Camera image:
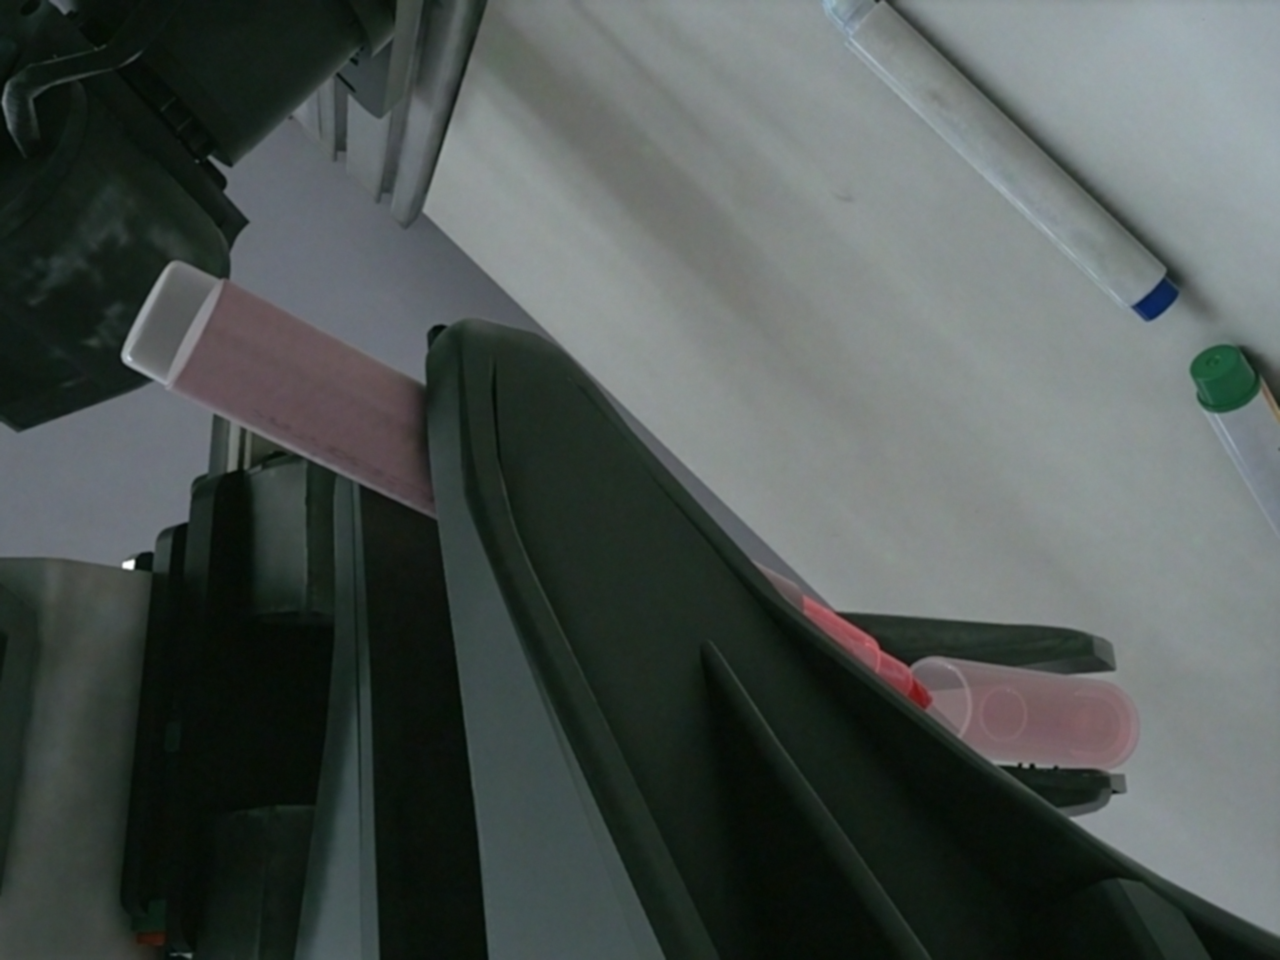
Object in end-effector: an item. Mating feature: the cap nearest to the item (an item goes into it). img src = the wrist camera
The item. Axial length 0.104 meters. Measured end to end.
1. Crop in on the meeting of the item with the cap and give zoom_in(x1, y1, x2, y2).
zoom_in(870, 650, 1020, 800)
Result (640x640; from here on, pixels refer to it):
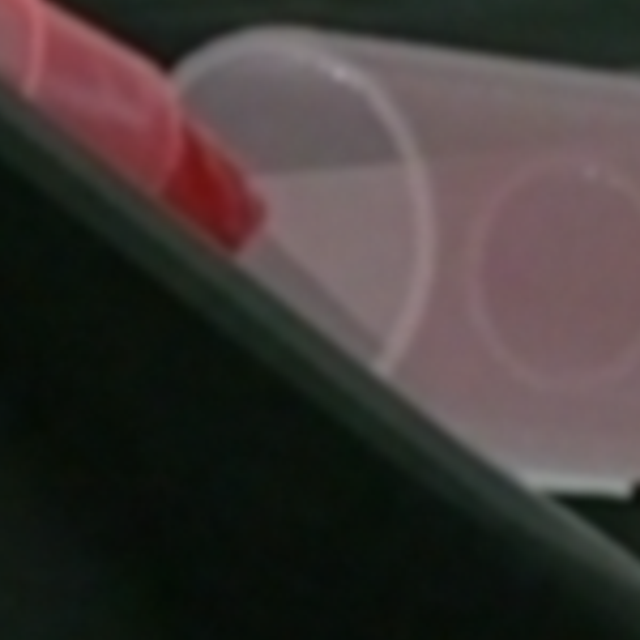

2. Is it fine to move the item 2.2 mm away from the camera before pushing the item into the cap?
Not yet. Swing the item's back end 15 degrees down in the image and 11 degrees towards the camera, pivoting on its leading end. Then make that move, and slide it straight in.
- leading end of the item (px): [250, 240]
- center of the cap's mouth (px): [268, 233]
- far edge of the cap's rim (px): [127, 215]
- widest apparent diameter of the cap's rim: 355 px
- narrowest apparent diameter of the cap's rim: 287 px
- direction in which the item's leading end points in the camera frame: [0.80, 0.43, 0.42]
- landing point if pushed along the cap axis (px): [326, 249]
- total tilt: 18 degrees
